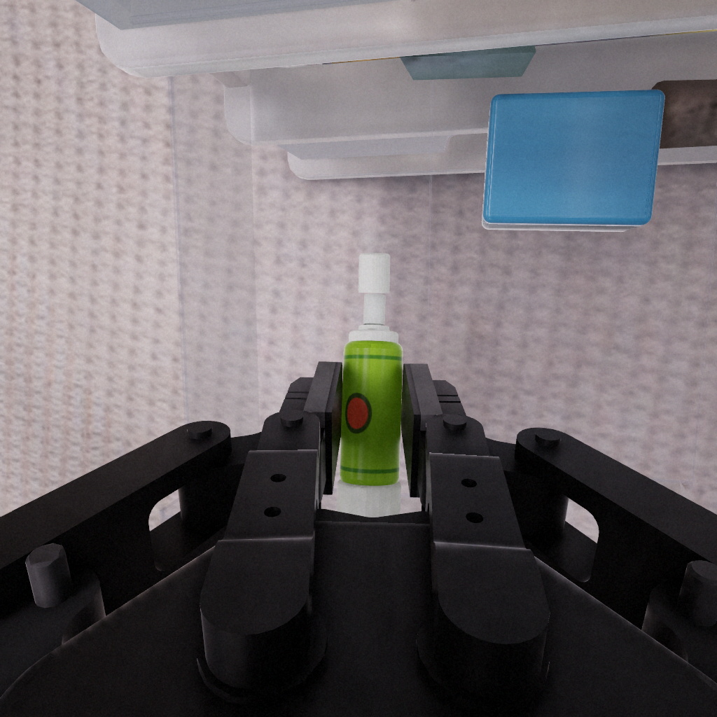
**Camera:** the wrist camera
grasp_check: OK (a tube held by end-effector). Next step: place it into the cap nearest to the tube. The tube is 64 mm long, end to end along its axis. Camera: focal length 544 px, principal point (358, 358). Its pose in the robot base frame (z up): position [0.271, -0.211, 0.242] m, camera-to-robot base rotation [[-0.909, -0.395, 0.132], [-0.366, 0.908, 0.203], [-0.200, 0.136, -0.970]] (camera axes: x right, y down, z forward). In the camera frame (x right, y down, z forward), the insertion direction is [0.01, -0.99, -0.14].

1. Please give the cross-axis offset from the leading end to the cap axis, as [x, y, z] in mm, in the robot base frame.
[0.0, 0.0, 1.8]

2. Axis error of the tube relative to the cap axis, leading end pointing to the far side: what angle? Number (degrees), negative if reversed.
11

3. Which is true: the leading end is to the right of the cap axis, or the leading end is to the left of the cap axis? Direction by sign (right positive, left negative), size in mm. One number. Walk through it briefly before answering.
Leading end at (375, 295), cap at (373, 292)
Gap along the axis ≈ 0.9 mm
Pushed straight in, it lands at (375, 292)
Its miss has a component of 1.1 px right
Scale that way ≈ 3.36 px/mm
Offset = 1.1 / 3.36 = 0.3 mm
Answer: 0.3

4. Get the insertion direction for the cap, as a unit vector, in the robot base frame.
[0.36, -0.93, 0.00]

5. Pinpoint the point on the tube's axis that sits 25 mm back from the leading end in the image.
(372, 378)

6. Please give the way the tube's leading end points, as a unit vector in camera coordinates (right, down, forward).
[0.03, -1.00, 0.06]

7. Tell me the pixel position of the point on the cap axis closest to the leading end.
(373, 295)
